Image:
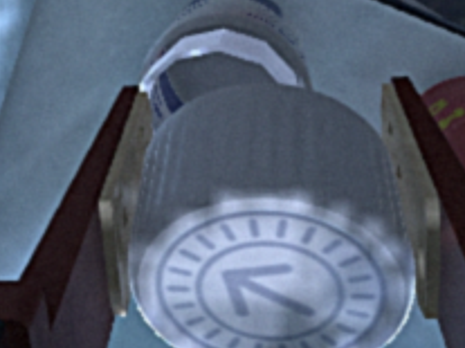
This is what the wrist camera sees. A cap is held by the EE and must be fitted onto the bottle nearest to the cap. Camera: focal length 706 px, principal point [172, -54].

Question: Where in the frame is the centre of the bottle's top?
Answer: [216, 134]
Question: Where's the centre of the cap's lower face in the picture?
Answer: [266, 181]
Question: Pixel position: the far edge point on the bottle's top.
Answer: [206, 221]
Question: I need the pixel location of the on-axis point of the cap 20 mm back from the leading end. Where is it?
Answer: [268, 273]
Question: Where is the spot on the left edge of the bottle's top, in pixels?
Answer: [127, 122]
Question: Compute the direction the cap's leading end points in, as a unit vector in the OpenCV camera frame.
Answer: [0.10, -0.45, 0.89]
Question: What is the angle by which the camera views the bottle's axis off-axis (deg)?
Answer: 19°
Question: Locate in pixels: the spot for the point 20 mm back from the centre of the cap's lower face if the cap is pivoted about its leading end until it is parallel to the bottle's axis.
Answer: [266, 229]
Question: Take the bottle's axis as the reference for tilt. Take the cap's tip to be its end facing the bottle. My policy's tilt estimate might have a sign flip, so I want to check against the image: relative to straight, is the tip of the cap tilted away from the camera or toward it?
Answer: The tip is tilted toward the camera.
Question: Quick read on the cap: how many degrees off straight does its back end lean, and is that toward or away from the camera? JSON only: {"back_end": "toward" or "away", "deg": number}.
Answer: {"back_end": "away", "deg": 23}
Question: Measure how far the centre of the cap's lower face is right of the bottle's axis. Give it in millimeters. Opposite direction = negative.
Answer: +11
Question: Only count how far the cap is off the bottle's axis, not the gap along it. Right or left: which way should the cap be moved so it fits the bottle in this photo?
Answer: left
